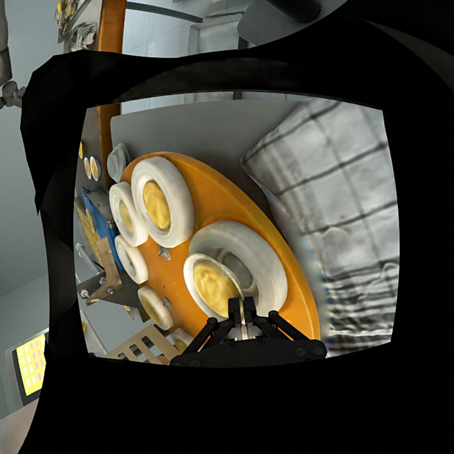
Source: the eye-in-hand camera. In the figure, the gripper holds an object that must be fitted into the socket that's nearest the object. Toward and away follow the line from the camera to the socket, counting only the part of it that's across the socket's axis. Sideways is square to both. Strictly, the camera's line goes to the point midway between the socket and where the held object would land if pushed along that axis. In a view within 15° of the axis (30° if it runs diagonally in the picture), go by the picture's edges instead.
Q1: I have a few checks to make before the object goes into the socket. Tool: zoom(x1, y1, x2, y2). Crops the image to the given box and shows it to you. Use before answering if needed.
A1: zoom(160, 220, 300, 360)
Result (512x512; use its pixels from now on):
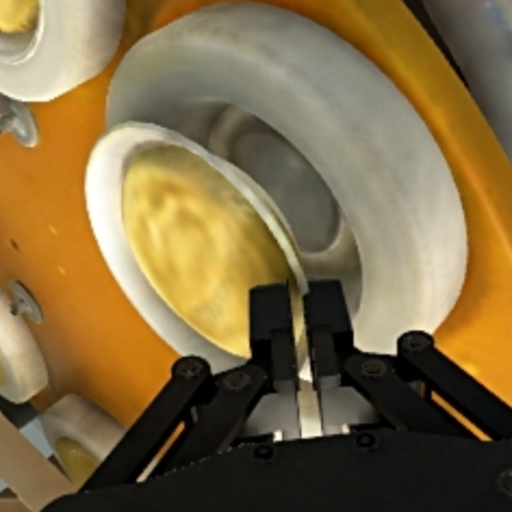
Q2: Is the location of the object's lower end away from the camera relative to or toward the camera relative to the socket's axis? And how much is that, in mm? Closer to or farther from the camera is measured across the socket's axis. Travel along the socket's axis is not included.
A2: Away, 4.6 mm
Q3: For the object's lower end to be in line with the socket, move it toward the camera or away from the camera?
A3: Toward
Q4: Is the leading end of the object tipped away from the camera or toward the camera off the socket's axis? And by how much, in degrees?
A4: Away, 2°
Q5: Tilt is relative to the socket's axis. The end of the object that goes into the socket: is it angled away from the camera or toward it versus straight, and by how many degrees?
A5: Away from the camera, 2°
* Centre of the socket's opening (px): (244, 226)
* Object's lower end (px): (228, 235)
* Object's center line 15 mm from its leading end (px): (186, 266)
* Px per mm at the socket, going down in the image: 4.1
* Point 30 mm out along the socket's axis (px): (155, 292)
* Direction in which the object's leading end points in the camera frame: [0.65, -0.34, 0.68]
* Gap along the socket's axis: 2.4 mm
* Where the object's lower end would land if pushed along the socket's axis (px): (235, 230)
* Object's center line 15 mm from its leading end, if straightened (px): (185, 267)
